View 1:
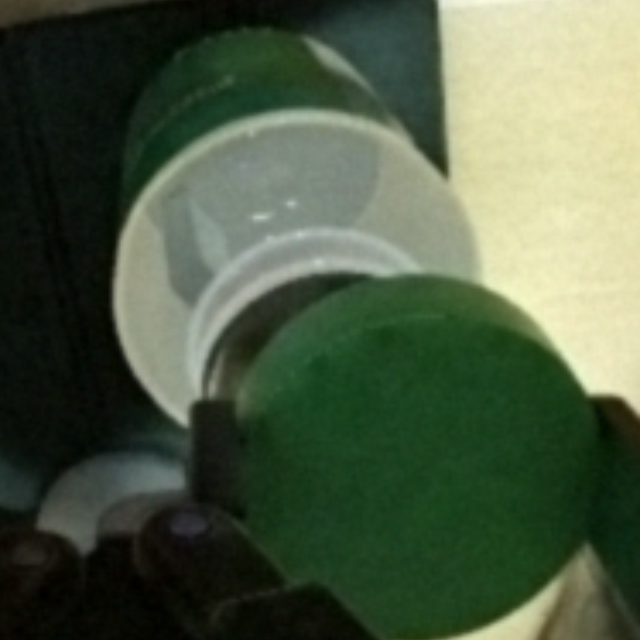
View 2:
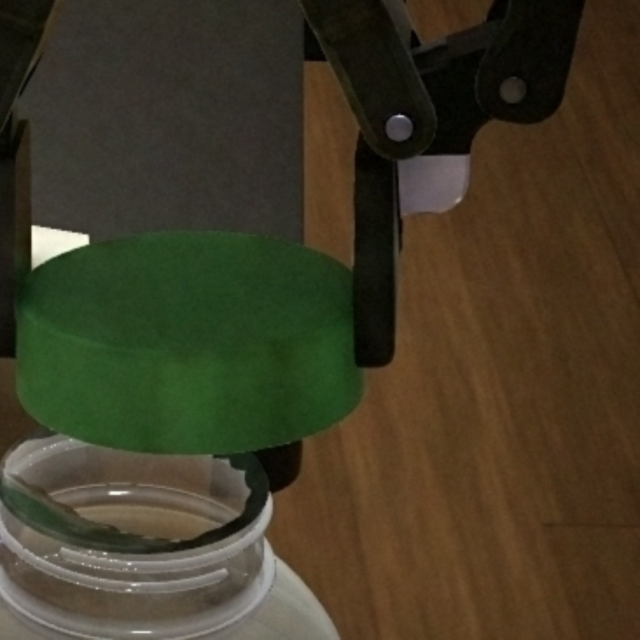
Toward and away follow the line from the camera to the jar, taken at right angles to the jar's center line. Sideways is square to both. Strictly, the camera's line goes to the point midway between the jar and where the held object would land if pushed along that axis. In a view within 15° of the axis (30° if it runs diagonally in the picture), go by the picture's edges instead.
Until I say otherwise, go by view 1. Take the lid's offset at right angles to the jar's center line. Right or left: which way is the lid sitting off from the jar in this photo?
right

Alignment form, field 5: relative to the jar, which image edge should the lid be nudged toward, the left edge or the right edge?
Left edge

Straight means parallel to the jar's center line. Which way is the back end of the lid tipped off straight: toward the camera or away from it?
The back end is tipped toward the camera.
